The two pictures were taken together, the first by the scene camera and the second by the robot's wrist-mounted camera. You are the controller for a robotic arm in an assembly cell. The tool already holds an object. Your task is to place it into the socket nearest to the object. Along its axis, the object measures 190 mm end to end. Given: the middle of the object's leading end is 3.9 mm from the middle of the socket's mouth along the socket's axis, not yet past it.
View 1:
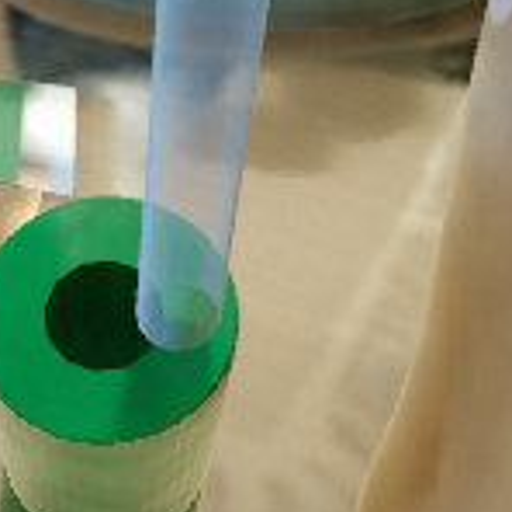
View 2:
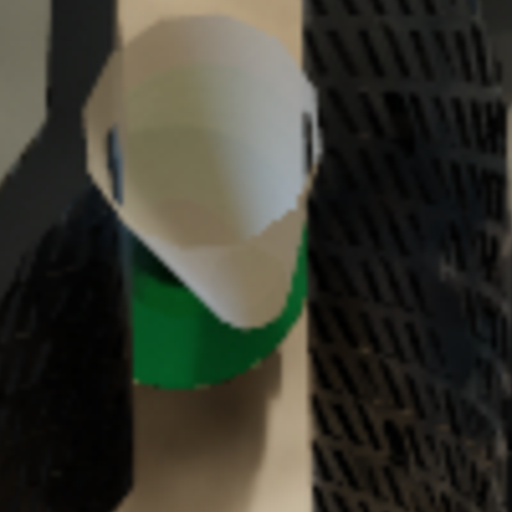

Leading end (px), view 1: [177, 316]
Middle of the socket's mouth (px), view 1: [103, 315]
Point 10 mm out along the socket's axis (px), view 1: [102, 274]
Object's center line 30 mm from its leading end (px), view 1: [203, 88]
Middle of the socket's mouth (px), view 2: [178, 258]
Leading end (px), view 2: [248, 288]
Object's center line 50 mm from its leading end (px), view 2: [243, 271]
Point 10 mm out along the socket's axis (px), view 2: [171, 280]
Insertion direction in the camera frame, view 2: [0.03, -0.09, 1.00]
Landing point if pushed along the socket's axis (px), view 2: [250, 279]
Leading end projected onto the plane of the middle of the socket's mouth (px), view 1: [176, 331]
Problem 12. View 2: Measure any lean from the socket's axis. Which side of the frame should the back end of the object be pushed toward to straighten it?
Left
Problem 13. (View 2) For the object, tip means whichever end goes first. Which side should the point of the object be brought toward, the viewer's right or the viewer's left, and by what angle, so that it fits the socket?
The viewer's right, 2°
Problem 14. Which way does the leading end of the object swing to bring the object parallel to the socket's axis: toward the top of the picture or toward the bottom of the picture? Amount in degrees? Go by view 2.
Up, 14 deg
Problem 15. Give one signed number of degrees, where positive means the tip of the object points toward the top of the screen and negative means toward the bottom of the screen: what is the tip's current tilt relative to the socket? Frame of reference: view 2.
-14
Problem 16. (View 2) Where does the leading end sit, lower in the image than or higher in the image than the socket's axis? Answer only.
Lower
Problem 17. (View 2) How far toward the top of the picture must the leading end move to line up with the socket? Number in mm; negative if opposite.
2
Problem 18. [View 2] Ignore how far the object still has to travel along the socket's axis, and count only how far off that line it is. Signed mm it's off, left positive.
-7 mm
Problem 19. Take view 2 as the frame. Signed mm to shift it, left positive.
7 mm
